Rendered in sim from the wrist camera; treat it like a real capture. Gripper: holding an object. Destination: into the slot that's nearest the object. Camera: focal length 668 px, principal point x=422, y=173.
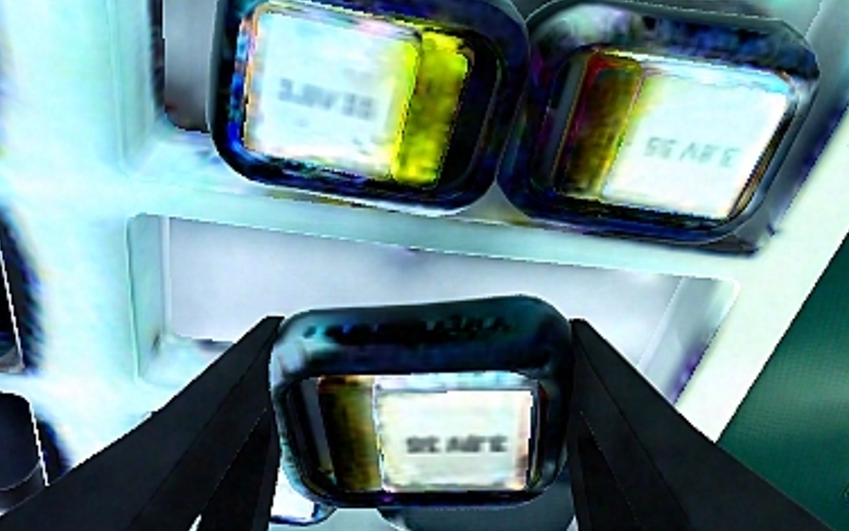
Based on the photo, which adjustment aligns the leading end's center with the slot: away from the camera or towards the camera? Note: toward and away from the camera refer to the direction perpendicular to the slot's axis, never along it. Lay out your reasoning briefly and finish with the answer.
Leading end at x=419, y=374, slot at x=419, y=340
Gap along the axis ≈ 17.8 mm
Pushed straight in, it lands at x=420, y=302
Its miss has a component of 37.7 px towards the camera
Scale that way ≈ 3.58 px/mm
Offset = 37.7 / 3.58 = 10.5 mm
So: away
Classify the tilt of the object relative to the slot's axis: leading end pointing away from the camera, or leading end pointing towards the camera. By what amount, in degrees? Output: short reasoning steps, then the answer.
If it were straight, the object would be seen about 50° from end-on
It's seen about 48° from end-on
Its back end leans 50 - 48 = 2° towards the camera, so its leading end points away from the camera
So: away, 2°
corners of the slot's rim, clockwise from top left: x=115, y=210, x=740, y=282, x=655, y=441, x=139, y=390
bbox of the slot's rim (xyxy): [115, 210, 740, 441]
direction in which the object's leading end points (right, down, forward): [0.02, -0.52, 0.85]
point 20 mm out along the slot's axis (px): x=418, y=423
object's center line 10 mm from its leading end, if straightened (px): x=418, y=423
